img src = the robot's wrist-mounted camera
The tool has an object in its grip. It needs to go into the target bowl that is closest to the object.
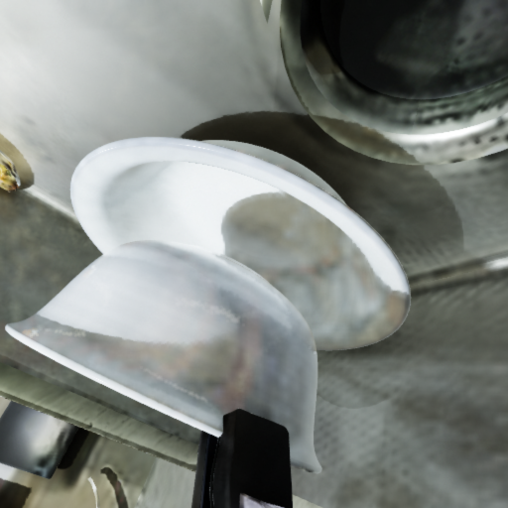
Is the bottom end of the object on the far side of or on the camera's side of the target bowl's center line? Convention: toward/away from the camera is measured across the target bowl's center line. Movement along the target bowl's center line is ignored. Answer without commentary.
Camera's side
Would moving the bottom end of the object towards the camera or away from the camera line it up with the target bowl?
Away
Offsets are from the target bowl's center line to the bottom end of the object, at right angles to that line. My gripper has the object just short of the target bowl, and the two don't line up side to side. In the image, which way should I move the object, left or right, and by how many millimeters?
Right, 3.4 mm
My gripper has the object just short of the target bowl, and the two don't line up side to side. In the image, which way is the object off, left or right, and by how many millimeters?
Left, 3.4 mm
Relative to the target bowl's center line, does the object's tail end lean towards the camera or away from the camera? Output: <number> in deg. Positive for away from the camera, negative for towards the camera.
6.4
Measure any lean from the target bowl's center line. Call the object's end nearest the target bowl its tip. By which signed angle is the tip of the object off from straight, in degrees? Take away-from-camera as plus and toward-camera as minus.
-6.4°
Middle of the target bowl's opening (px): (231, 278)
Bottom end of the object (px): (224, 277)
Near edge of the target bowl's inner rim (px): (275, 180)
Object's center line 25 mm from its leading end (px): (204, 321)
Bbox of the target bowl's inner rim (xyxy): [83, 153, 398, 347]
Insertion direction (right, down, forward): [0.36, -0.87, 0.32]
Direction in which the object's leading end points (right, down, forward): [0.41, -0.89, 0.21]
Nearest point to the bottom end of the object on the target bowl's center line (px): (226, 290)
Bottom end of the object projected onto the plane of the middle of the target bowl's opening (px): (230, 264)
